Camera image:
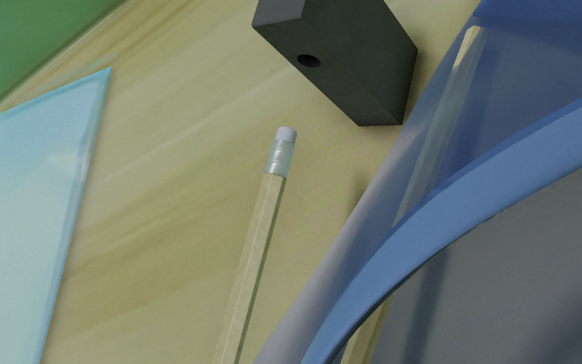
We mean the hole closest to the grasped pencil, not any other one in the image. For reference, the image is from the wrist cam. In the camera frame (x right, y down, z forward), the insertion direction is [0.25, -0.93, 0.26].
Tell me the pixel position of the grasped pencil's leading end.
[288, 130]
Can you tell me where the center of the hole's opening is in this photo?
[308, 61]
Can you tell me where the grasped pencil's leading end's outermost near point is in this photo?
[289, 126]
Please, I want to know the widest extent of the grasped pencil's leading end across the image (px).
20 px
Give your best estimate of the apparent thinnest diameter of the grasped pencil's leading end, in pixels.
8 px
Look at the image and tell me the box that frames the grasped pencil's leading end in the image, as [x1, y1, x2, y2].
[278, 125, 297, 134]
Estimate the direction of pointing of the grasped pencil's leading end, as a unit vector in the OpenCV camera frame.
[0.24, -0.92, 0.32]
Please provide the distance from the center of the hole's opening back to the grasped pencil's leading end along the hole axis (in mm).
25.0 mm
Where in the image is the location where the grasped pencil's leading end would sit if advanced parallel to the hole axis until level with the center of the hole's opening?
[305, 67]
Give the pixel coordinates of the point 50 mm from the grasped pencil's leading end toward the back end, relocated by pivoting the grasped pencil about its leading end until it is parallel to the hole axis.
[249, 270]
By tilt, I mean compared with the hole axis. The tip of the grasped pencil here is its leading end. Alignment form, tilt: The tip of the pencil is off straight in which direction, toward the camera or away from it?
The tip is off straight by 4° away from the camera.
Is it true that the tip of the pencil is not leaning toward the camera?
Yes
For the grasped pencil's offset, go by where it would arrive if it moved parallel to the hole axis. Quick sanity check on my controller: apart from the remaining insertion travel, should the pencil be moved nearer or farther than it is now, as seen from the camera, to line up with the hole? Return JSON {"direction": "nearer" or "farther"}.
{"direction": "nearer"}
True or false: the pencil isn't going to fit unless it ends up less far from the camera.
True
